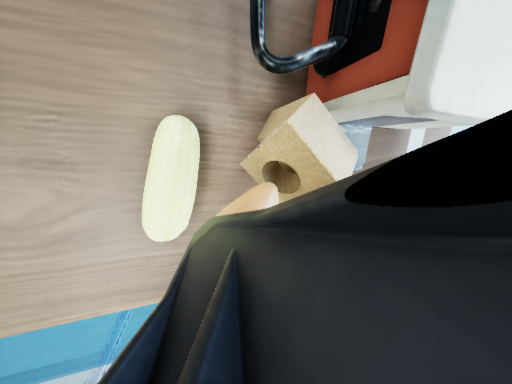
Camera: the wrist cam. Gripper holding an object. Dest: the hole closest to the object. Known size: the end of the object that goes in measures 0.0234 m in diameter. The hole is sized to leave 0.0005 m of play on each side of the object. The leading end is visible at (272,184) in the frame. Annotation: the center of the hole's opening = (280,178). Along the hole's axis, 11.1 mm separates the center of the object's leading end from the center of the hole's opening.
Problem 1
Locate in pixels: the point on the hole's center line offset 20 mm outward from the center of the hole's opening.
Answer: (263,202)
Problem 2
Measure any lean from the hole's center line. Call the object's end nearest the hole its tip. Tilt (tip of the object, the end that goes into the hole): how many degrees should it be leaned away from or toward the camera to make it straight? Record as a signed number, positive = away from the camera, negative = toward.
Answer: 9°
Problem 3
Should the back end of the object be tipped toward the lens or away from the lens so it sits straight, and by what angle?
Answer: Toward the lens, 9°
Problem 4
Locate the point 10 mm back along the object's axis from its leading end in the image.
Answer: (263,199)
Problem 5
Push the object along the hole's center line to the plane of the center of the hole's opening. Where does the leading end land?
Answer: (281,171)
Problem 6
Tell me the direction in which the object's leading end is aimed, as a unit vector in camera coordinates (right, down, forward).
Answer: [0.49, -0.77, 0.41]
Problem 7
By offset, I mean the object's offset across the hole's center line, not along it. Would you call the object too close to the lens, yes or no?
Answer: Yes
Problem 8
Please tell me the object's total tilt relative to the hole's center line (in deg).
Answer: 10°
